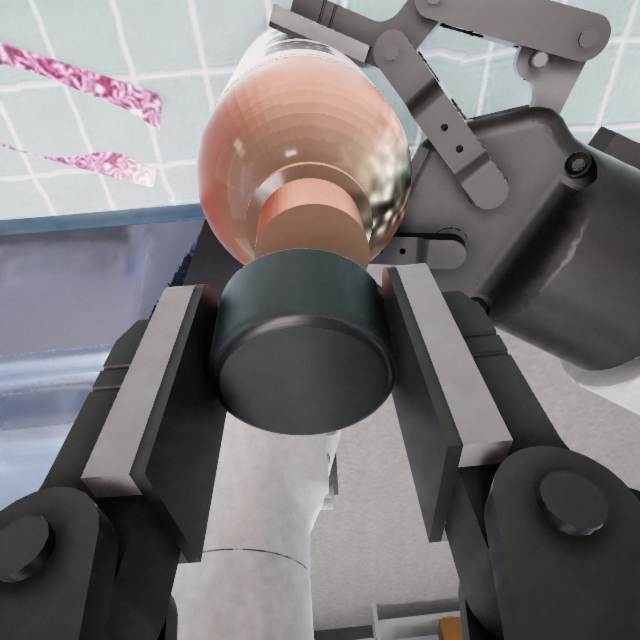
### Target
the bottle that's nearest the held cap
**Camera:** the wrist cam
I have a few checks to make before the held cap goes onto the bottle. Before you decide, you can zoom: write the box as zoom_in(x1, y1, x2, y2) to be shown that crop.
zoom_in(150, 130, 450, 430)
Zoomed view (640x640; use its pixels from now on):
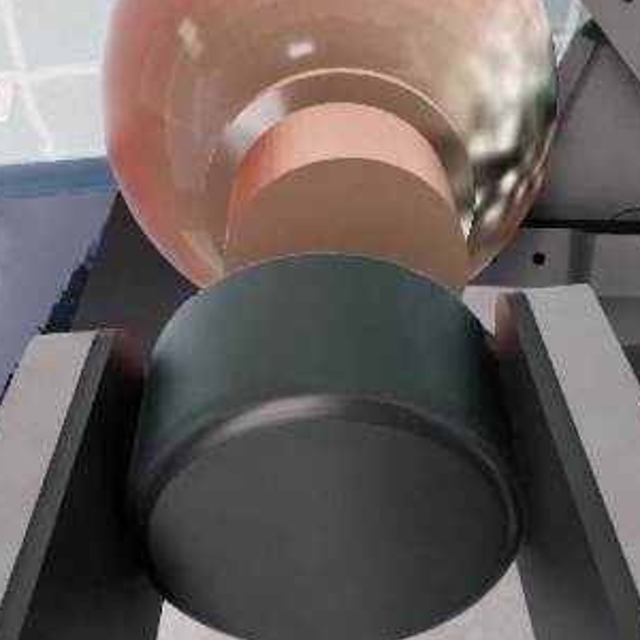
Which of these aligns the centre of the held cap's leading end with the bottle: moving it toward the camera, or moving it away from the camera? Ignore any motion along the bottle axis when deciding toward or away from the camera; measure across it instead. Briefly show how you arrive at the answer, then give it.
Leading end at (325, 399), bottle at (347, 274)
Gap along the axis ≈ 18.1 mm
Pushed straight on, it lands at (320, 290)
Its miss has a component of 14.5 px away from the camera
Scale that way ≈ 8.42 px/mm
Offset = 14.5 / 8.42 = 1.7 mm
So: Toward
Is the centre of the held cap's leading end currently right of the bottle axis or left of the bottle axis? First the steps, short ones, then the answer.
Leading end at (325, 399), bottle at (347, 274)
Gap along the axis ≈ 18.1 mm
Pushed straight on, it lands at (320, 290)
Its miss has a component of 28.2 px left
Scale that way ≈ 9.76 px/mm
Offset = 28.2 / 9.76 = 2.9 mm
So: Left
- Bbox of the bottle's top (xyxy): [223, 157, 468, 372]
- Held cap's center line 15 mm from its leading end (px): (327, 533)
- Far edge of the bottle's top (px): (353, 372)
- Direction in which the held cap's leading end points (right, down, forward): [-0.04, -0.67, 0.74]
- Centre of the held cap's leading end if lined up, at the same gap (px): (357, 381)
